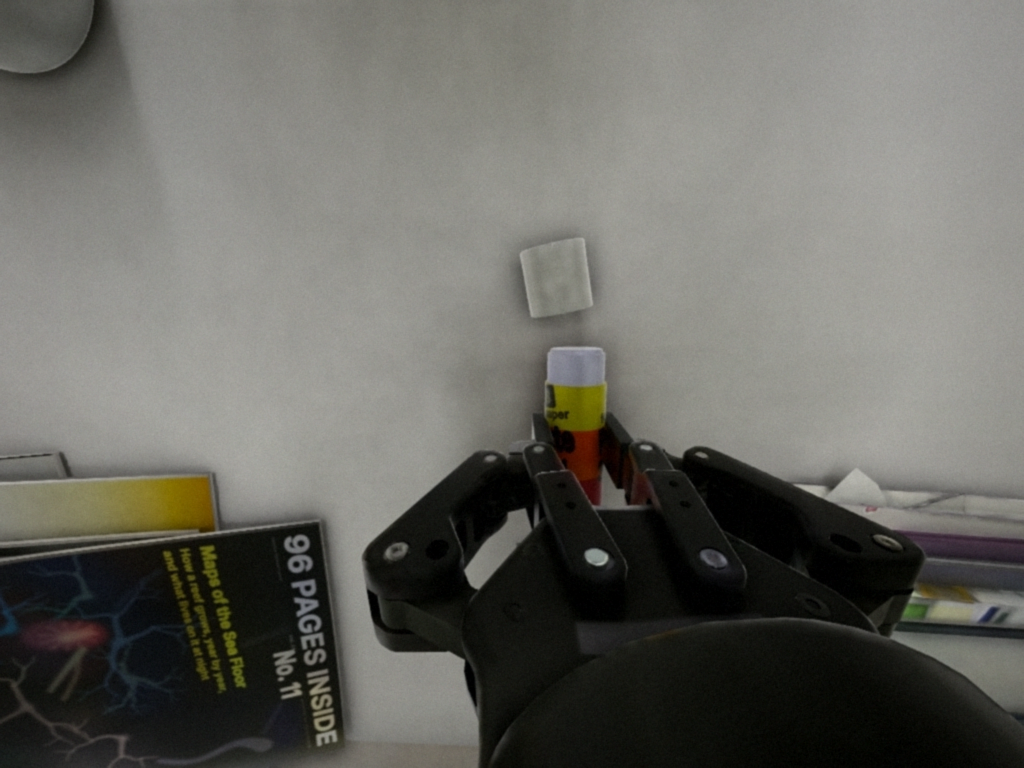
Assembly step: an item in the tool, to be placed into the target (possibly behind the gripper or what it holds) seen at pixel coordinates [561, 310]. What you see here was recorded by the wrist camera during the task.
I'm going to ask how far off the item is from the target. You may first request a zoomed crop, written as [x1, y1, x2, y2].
[460, 230, 730, 500]
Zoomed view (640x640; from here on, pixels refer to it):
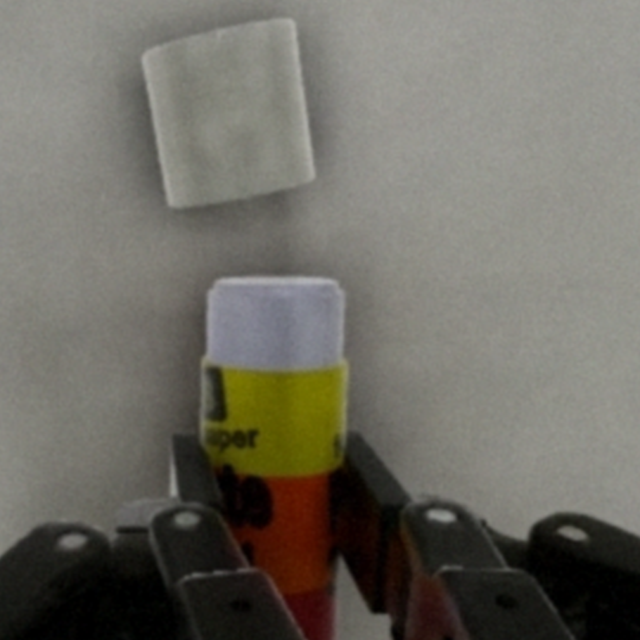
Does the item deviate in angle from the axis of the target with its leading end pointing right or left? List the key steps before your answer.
Leading end at (275, 280)
50 mm back along its center line: (269, 517)
If it were straight, that would be at (308, 503)
The difference has a component of 39.9 px left
At about 4.74 px/mm, that's 39.9 / 4.74 = 8.4 mm
Its rear end leans asin(8.4 / 50) = 10° that way, so its leading end points right
Answer: Right
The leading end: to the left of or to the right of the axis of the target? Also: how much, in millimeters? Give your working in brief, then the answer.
Leading end at (275, 280), target at (240, 191)
Gap along the axis ≈ 18.2 mm
Pushed straight in, it lands at (261, 189)
Its miss has a component of 21.5 px right
Scale that way ≈ 5.2 px/mm
Offset = 21.5 / 5.2 = 4.1 mm
Answer: Right, 4.1 mm
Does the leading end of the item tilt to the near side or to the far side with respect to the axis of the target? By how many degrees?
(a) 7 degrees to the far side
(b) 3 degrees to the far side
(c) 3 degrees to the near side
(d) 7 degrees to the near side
a
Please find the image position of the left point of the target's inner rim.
(173, 204)
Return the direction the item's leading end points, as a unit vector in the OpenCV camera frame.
[-0.01, -0.98, -0.18]
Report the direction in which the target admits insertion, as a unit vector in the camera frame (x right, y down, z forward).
[-0.20, -0.94, -0.28]
